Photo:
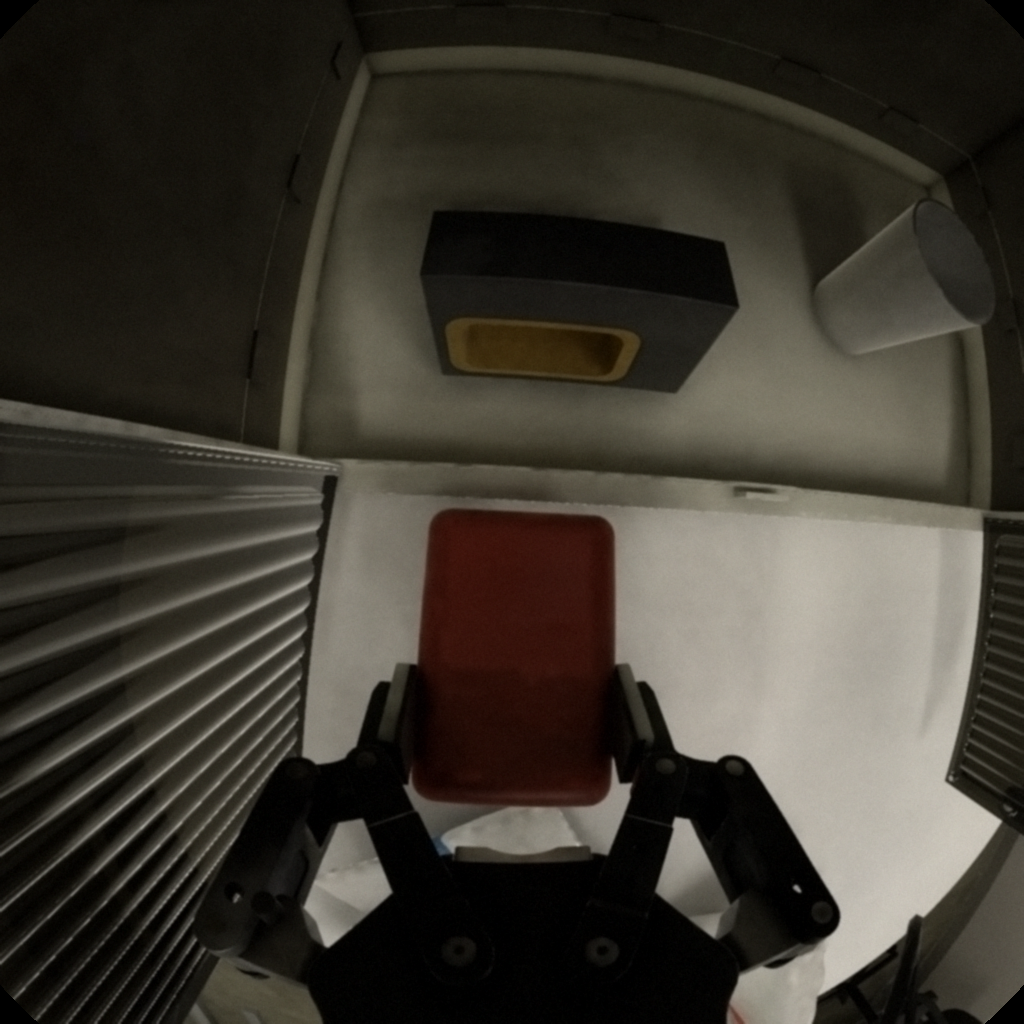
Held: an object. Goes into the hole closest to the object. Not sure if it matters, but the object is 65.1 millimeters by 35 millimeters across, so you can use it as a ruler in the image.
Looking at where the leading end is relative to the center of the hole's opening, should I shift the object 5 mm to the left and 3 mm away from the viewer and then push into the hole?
No. That move goes the wrong way. Tilt the object's tail end 6° away from the viewer, pivoting on its leading end. Move the object 5 mm to the right and 3 mm away from the viewer. Then guide it straight in.
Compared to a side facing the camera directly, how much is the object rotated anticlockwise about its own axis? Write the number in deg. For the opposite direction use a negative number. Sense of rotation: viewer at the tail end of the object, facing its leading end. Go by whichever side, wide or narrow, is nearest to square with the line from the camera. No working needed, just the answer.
-2
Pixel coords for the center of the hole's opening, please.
[541, 351]
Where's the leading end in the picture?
[521, 520]
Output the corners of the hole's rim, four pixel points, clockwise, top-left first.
[460, 322], [628, 335], [609, 378], [465, 367]
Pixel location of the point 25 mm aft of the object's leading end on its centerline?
[519, 587]
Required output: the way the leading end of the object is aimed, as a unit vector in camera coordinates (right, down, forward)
[0.04, -0.94, 0.33]
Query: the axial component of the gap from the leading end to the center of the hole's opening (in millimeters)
74
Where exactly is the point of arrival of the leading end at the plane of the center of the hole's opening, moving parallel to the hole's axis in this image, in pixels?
[530, 347]
